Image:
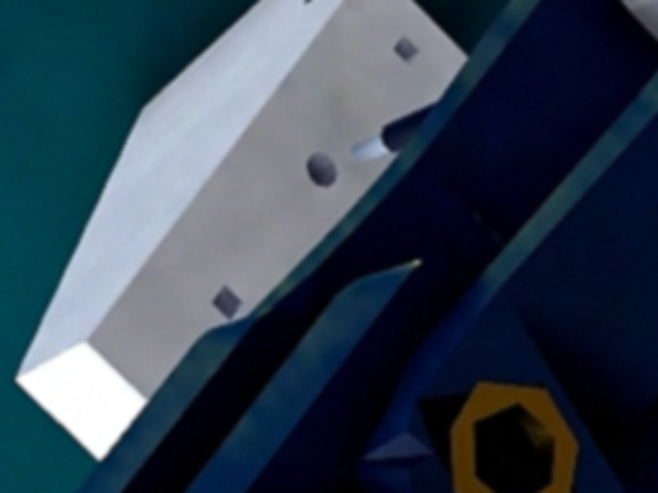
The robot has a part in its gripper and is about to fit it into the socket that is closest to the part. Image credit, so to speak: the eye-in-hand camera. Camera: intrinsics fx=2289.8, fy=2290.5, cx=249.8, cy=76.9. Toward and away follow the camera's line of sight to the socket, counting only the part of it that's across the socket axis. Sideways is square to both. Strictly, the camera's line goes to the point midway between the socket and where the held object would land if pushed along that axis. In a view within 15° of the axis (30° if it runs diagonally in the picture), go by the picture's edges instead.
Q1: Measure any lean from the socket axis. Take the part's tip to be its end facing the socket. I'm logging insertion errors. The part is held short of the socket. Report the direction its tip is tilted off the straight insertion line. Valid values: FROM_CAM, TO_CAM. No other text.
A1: FROM_CAM
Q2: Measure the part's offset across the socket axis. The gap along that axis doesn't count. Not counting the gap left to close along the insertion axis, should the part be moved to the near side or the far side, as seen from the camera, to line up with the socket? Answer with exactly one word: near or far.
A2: near
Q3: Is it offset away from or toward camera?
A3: Away
